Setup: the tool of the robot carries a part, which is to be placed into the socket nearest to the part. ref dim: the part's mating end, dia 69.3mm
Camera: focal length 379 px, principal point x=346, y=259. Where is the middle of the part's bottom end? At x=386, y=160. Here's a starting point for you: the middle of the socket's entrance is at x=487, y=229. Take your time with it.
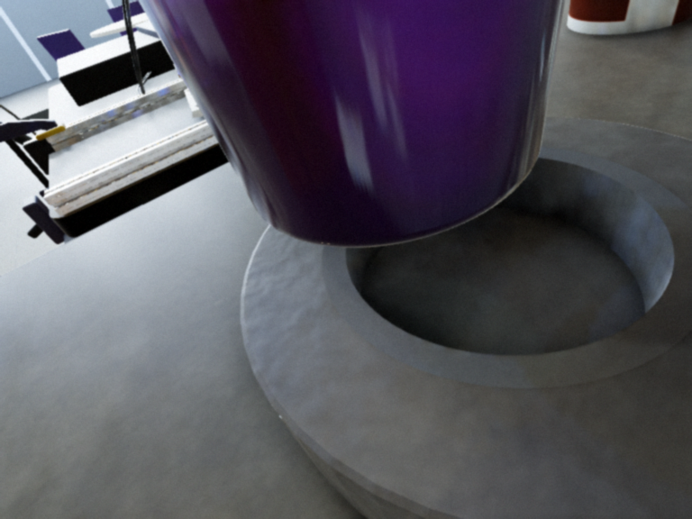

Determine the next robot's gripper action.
Shift the part 23.2 mm right and 5.9 mm closer to the camera. Then guide it straight in.

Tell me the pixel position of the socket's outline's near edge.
x=515, y=355

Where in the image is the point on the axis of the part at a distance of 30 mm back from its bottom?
x=360, y=24

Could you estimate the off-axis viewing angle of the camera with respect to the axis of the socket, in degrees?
51 degrees

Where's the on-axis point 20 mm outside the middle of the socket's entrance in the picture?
x=489, y=158

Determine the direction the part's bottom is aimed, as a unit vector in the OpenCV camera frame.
[0.24, 0.71, 0.66]

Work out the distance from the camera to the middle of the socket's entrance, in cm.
10.3 cm

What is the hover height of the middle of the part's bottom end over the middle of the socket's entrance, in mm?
19.7 mm

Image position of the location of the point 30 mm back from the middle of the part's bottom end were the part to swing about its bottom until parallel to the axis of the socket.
x=363, y=23

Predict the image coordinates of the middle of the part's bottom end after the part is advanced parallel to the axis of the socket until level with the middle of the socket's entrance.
x=397, y=223

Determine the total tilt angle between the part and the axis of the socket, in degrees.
1 degree
